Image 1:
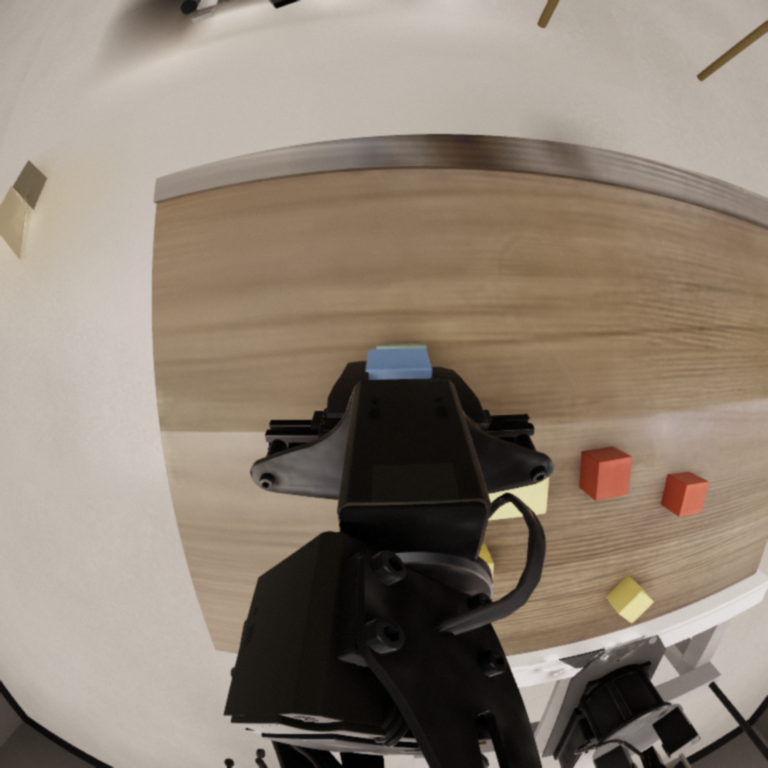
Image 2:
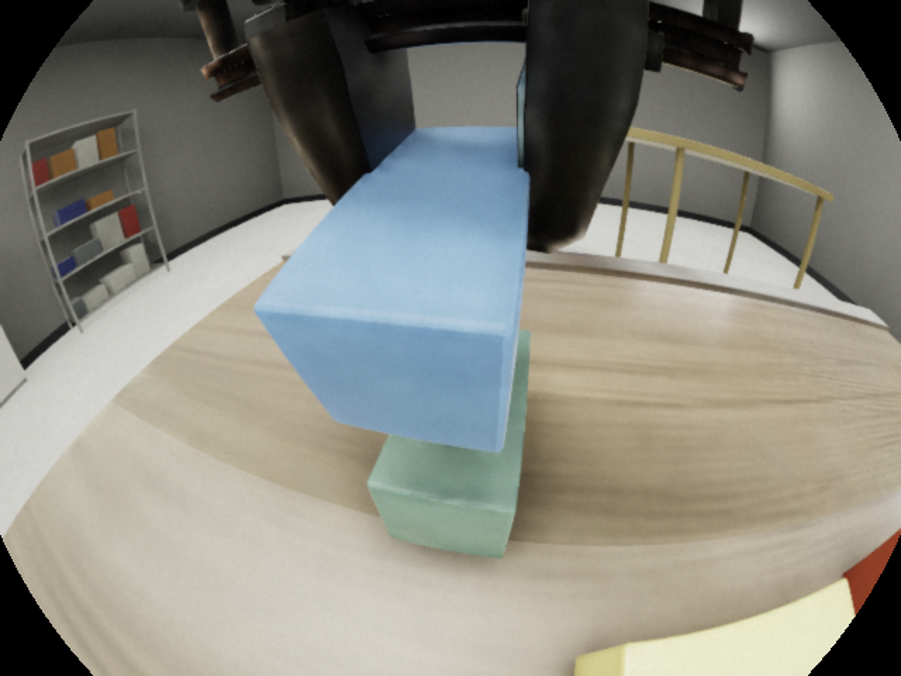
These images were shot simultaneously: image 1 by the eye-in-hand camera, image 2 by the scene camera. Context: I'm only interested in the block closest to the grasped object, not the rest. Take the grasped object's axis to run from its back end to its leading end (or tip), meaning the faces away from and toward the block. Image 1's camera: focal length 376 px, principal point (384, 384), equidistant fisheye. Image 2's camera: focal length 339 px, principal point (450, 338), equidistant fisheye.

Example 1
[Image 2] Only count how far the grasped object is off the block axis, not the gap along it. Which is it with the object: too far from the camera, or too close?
Too far from the camera, 0.9 mm.
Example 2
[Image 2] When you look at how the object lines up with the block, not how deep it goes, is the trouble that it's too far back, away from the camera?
Yes
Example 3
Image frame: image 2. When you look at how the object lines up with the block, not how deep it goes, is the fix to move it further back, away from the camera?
No
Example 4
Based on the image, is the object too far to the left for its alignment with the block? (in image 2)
Yes
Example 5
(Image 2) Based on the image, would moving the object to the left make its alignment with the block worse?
Yes
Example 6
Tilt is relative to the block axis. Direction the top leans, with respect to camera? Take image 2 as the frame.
Toward the camera.
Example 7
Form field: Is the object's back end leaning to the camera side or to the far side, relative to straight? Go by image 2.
The back end leans 17° to the camera side.
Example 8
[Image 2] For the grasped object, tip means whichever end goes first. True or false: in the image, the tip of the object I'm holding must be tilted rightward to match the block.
False
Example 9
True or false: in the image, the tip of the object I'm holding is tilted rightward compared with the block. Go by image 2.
True
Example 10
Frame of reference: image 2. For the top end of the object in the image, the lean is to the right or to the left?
left
